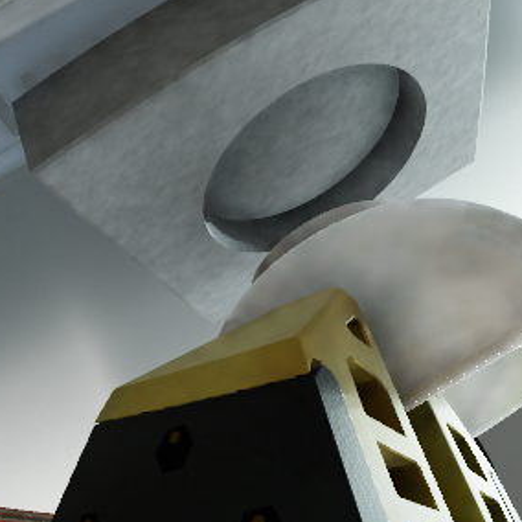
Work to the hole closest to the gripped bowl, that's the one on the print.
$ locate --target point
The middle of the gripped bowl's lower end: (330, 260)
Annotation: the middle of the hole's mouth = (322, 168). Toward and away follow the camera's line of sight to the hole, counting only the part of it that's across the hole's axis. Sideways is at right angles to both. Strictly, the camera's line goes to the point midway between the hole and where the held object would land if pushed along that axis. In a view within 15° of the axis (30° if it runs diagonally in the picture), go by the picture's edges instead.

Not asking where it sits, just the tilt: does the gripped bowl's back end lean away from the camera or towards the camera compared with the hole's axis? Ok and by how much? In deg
Towards, 3.9°
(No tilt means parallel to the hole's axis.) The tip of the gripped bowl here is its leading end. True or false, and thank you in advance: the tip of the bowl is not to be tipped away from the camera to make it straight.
True
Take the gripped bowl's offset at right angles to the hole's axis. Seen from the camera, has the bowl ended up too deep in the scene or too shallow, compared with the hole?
Too shallow
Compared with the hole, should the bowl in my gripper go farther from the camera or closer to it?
It should go farther from the camera.
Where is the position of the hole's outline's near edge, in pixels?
(277, 97)
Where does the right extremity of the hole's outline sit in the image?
(425, 97)
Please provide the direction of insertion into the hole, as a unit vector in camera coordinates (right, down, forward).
[-0.49, -0.76, 0.43]
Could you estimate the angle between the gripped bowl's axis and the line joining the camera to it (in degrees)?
62.6°
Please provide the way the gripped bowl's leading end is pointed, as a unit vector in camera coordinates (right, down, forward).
[-0.42, -0.76, 0.49]
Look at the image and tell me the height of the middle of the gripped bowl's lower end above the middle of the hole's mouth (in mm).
35.5 mm
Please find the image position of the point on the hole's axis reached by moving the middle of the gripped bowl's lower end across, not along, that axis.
(380, 248)
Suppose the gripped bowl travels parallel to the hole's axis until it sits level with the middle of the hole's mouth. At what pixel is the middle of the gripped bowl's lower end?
(272, 174)
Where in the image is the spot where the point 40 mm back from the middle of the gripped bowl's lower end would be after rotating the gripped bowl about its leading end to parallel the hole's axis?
(408, 377)
